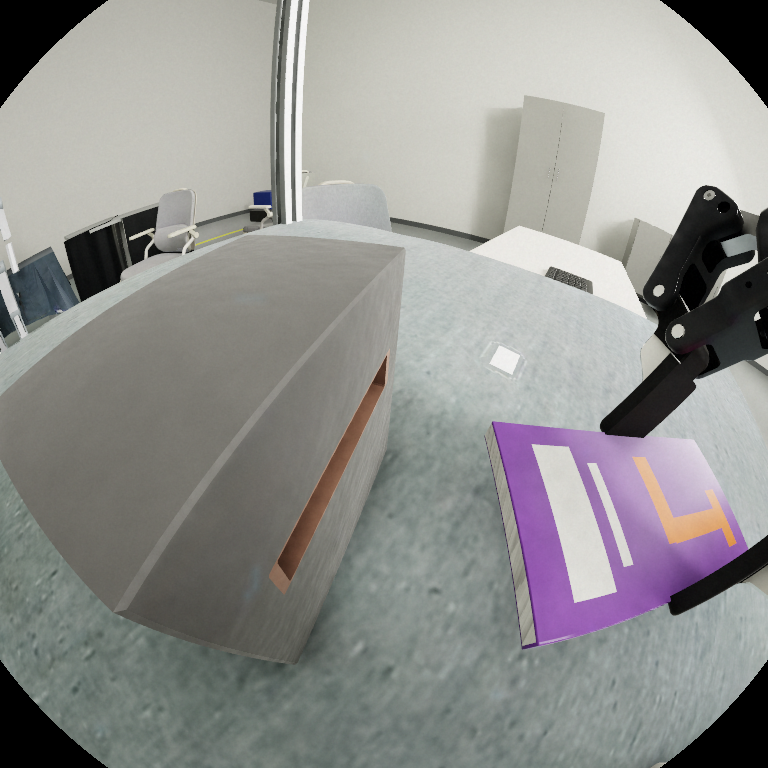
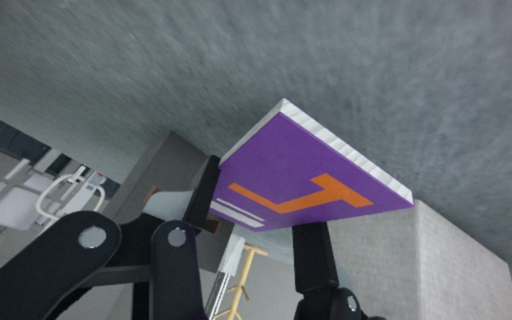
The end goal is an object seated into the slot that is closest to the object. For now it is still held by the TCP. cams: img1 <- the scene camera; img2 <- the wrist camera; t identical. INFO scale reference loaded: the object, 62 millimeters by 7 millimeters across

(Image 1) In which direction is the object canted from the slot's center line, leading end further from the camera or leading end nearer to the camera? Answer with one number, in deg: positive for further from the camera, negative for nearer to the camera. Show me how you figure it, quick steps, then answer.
Leading end at (509, 522)
50 mm back along its center line: (640, 512)
If it were straight, that would be at (661, 543)
The difference has a component of 22.2 px further from the camera
At about 1.93 px/mm, that's 22.2 / 1.93 = 11.5 mm
Its tail end leans asin(11.5 / 50) = 13° that way, so its leading end points nearer to the camera
So: -13

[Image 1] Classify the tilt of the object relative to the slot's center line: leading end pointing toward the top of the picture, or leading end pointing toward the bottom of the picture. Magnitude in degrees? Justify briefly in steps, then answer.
Leading end at (509, 522)
50 mm back along its center line: (640, 512)
If it were straight, that would be at (661, 543)
The difference has a component of 28.8 px toward the top of the picture
At about 3.34 px/mm, that's 28.8 / 3.34 = 8.6 mm
Its tail end leans asin(8.6 / 50) = 10° that way, so its leading end points toward the bottom of the picture
So: 10° down
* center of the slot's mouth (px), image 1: (346, 449)
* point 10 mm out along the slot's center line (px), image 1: (384, 460)
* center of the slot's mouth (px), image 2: (187, 212)
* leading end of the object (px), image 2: (223, 212)
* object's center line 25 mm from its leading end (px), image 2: (237, 206)
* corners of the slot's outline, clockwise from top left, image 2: (156, 187), (219, 221), (214, 234), (147, 202)
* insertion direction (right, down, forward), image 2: [-0.68, 0.13, 0.72]
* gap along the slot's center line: 43.4 mm
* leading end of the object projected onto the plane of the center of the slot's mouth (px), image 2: (195, 210)
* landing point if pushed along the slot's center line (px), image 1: (338, 478)
